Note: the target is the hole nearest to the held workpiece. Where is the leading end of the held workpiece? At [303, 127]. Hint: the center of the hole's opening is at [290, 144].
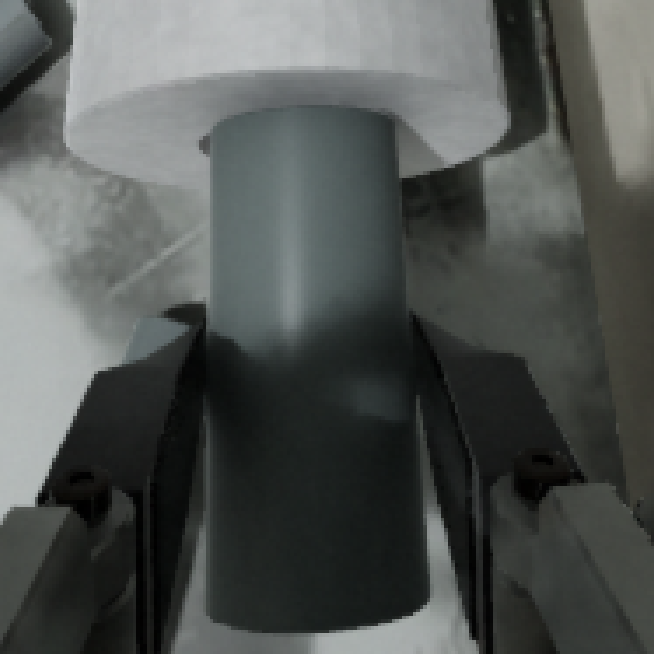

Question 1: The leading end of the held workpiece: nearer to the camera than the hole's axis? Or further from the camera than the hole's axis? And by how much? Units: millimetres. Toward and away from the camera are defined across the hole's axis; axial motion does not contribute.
Can't tell exactly from this view: probably between 20.0 mm nearer and 8.0 mm nearer. A closer look or another angle would help.
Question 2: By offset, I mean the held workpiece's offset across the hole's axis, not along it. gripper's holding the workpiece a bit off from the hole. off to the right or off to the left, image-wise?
to the right
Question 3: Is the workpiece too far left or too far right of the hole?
right
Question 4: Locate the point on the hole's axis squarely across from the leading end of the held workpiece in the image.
[290, 151]
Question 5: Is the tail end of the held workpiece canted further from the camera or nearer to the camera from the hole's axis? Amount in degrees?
further, 3 degrees
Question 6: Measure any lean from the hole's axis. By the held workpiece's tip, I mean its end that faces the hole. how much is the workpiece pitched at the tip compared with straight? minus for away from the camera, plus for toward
+3°
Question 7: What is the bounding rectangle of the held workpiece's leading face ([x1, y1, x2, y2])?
[210, 105, 394, 146]
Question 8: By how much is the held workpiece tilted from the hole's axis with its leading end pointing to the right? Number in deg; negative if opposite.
0
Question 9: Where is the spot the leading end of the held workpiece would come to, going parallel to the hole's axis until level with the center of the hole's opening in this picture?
[303, 120]
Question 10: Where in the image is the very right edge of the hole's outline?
[381, 141]
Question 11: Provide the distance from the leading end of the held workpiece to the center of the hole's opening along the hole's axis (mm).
1.3 mm
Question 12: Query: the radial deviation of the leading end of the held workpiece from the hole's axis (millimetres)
16.1 mm
